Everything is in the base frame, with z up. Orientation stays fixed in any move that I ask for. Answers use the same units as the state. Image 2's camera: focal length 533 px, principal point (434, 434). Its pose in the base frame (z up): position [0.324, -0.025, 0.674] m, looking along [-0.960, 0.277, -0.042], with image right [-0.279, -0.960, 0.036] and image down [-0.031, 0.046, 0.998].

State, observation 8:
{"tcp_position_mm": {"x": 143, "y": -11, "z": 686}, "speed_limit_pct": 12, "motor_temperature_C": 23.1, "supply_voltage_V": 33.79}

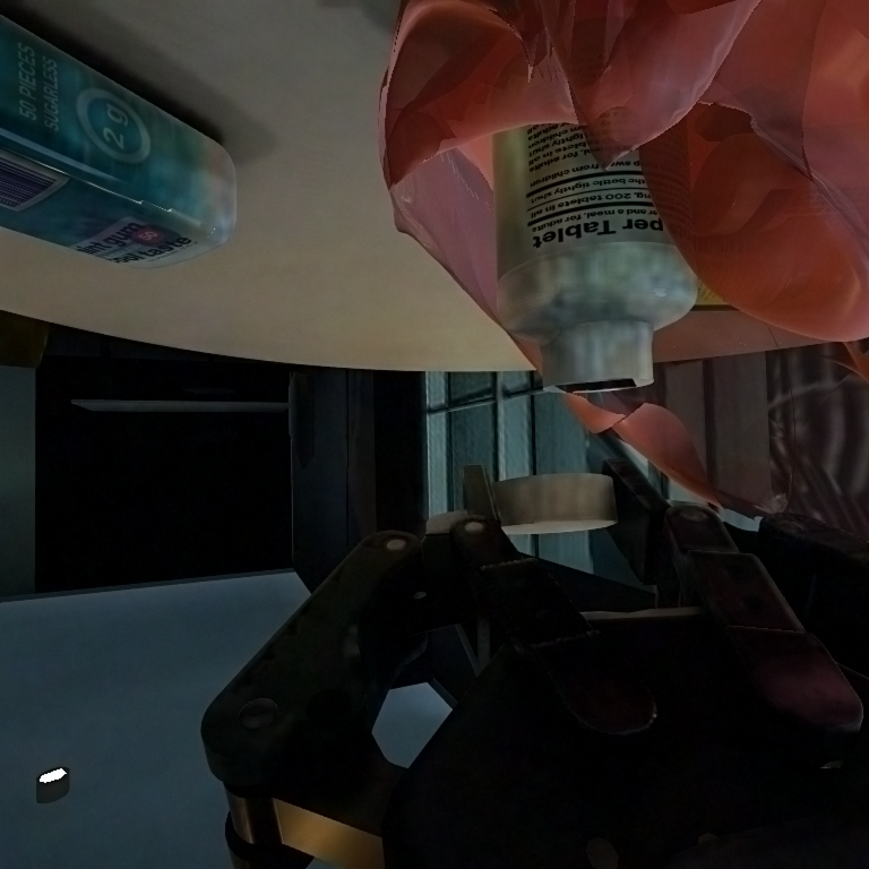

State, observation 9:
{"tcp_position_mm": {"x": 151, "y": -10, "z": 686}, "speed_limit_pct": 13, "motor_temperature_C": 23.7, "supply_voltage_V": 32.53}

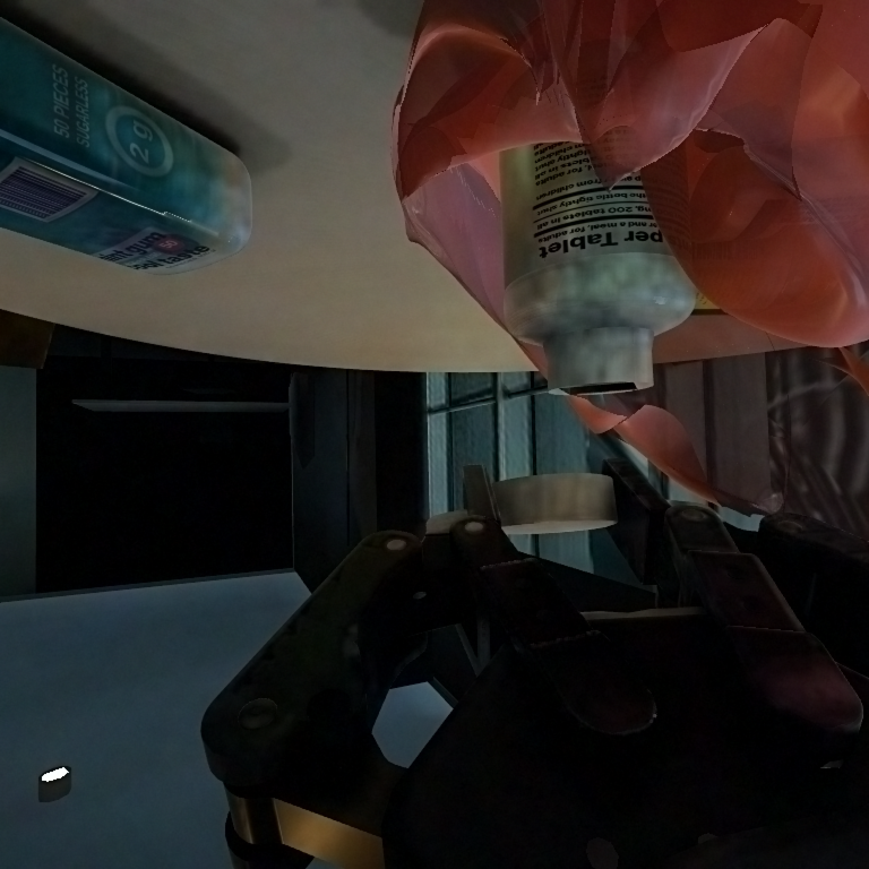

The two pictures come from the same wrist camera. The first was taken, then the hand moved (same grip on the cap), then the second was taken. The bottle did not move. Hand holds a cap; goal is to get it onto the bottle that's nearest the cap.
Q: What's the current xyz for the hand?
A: {"x": 151, "y": -10, "z": 686}
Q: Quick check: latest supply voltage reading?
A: 32.53 V
